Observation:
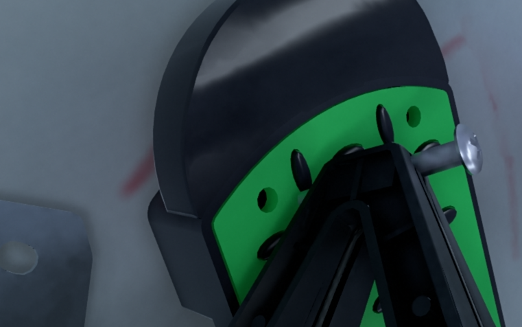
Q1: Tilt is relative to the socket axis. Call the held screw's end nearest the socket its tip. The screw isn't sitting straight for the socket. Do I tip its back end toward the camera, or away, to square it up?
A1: Toward
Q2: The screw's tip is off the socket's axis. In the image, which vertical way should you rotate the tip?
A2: Up
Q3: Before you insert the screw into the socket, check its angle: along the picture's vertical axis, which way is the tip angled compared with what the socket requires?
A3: Down
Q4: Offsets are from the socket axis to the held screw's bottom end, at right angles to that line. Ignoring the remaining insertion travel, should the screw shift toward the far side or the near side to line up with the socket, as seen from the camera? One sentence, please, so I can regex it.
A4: It should shift toward the near side.
